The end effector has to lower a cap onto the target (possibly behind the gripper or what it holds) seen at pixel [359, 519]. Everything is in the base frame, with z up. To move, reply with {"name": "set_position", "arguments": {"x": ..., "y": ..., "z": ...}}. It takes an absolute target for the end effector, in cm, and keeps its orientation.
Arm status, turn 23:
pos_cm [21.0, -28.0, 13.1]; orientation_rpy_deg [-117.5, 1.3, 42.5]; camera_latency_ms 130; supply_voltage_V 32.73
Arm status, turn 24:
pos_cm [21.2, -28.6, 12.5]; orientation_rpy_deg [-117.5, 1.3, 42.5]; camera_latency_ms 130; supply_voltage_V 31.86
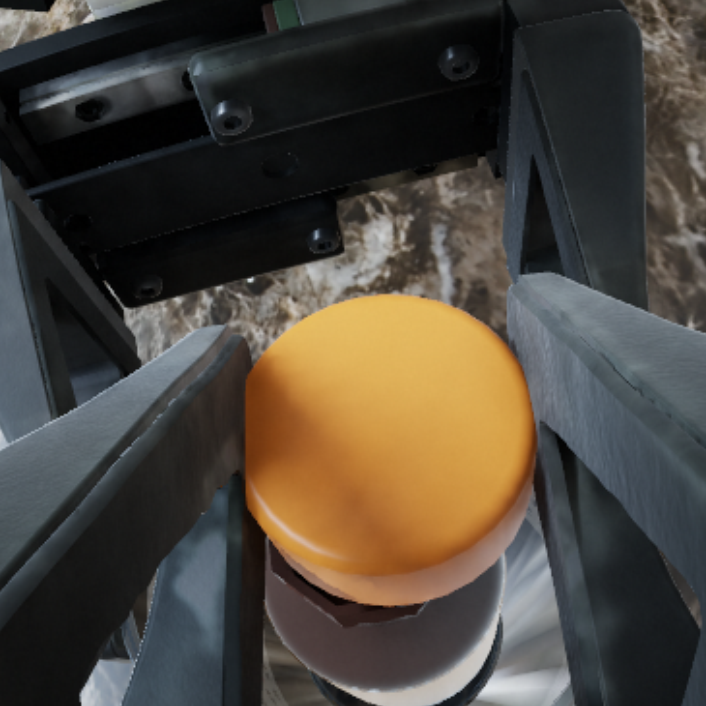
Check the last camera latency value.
130 ms
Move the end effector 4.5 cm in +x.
{"name": "set_position", "arguments": {"x": 25.7, "y": -28.6, "z": 12.5}}
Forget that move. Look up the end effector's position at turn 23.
[21.0, -28.0, 13.1]
